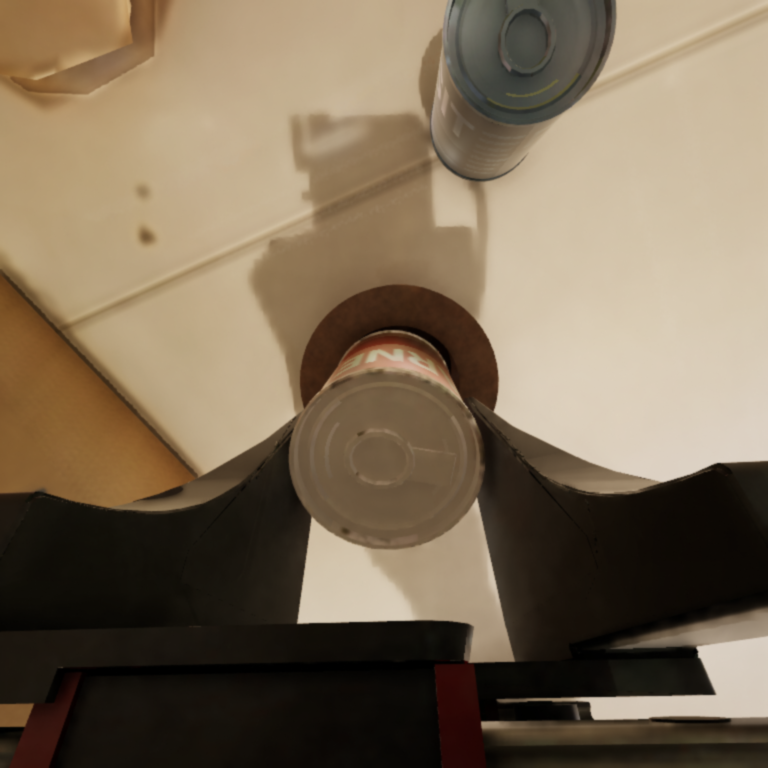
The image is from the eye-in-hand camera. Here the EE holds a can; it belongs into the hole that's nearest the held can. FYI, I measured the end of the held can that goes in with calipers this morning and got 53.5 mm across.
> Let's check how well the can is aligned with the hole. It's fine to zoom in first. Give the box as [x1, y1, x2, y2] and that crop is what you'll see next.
[220, 300, 480, 560]
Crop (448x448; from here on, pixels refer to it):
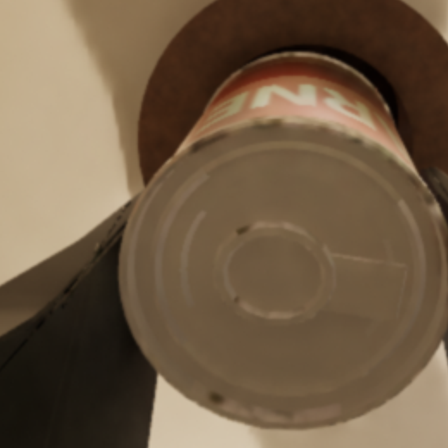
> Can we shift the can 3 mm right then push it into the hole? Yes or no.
Yes. It's already straight, so go ahead.
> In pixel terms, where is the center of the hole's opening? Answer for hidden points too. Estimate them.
[306, 150]
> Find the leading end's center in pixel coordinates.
[297, 152]
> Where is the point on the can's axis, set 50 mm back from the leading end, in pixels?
[292, 216]
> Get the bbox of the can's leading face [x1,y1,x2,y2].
[197, 52, 397, 245]
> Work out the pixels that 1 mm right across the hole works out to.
3.7
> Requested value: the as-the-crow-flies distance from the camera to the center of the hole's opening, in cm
19.2 cm
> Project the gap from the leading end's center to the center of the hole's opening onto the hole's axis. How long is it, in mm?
Can't tell exactly when looking along the axis: roughly 0 to 7 mm. A side view would help.
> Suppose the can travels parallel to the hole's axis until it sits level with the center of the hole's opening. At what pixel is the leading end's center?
[297, 149]
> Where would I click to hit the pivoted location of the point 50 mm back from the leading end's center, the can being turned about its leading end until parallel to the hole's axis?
[289, 215]
